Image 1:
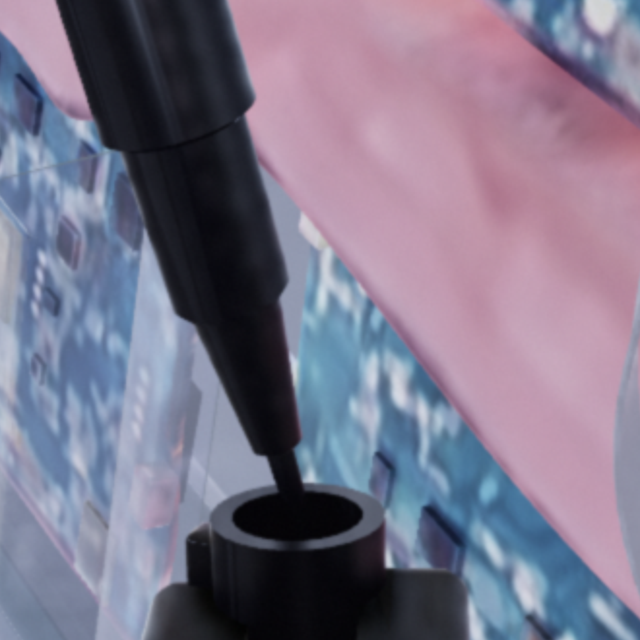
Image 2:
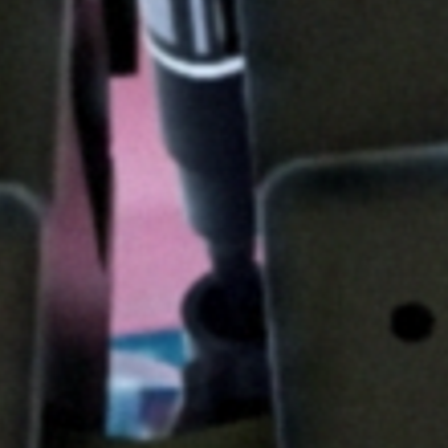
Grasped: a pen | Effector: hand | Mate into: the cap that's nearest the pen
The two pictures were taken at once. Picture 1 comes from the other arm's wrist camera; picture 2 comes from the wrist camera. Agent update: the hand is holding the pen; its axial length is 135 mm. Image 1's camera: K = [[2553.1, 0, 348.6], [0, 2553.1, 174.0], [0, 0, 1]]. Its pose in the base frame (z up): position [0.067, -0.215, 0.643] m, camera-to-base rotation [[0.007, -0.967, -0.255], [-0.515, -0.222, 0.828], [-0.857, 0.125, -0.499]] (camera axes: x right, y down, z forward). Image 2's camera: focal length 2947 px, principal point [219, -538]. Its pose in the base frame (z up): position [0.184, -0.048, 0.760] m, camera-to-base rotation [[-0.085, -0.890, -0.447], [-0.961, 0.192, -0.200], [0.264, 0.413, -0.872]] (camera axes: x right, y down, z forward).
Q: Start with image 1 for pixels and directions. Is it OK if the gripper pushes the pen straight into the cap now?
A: No. Tilt the pen's back end 14° right and 4° away from the camera, pivoting on its leading end. Then push it straight in.
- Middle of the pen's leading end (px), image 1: [296, 505]
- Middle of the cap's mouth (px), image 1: [297, 516]
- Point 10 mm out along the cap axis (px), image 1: [292, 365]
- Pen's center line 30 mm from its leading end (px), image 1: [161, 62]
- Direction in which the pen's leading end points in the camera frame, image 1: [0.26, 0.91, 0.34]
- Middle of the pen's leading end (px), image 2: [237, 302]
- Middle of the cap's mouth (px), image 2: [243, 307]
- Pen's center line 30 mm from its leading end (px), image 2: [216, 98]
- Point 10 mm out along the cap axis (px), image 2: [235, 220]
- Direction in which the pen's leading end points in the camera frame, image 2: [0.06, 0.73, 0.68]
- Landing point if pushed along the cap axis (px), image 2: [238, 307]
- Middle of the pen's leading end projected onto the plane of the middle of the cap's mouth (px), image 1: [296, 513]
